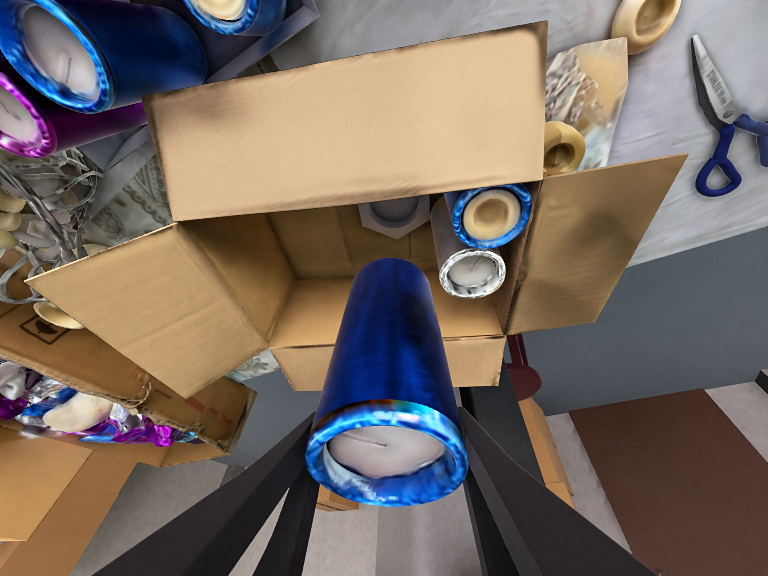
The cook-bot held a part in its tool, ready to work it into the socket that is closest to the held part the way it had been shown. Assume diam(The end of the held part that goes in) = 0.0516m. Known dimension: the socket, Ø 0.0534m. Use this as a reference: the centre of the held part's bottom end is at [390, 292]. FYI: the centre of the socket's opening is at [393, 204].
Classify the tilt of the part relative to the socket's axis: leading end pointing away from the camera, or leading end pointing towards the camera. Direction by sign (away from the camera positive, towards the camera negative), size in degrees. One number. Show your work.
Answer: Leading end at [390, 292]
50 mm back along its center line: [389, 343]
If it were straight, that would be at [388, 358]
The difference has a component of 13.1 px towards the camera
At about 1.14 px/mm, that's 13.1 / 1.14 = 11.5 mm
Its tail end leans asin(11.5 / 50) = 13° that way, so its leading end points away from the camera
Final answer: +13

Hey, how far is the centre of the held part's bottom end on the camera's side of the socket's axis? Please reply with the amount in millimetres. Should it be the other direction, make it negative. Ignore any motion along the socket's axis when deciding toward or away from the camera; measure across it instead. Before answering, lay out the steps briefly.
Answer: Leading end at [390, 292], socket at [393, 204]
Gap along the axis ≈ 129.9 mm
Pushed straight in, it lands at [393, 204]
Its miss has a component of 0.8 px towards the camera
Scale that way ≈ 0.94 px/mm
Offset = 0.8 / 0.94 = 0.9 mm
Final answer: +0.9

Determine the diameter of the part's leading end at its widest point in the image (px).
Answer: 77 px

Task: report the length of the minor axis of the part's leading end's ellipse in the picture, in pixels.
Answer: 67 px

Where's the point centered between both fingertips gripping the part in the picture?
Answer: [388, 421]

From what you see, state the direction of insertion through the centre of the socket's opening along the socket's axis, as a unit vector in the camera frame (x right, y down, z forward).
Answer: [0.04, -0.68, 0.74]

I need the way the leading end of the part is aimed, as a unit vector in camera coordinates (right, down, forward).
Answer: [0.03, -0.49, 0.87]
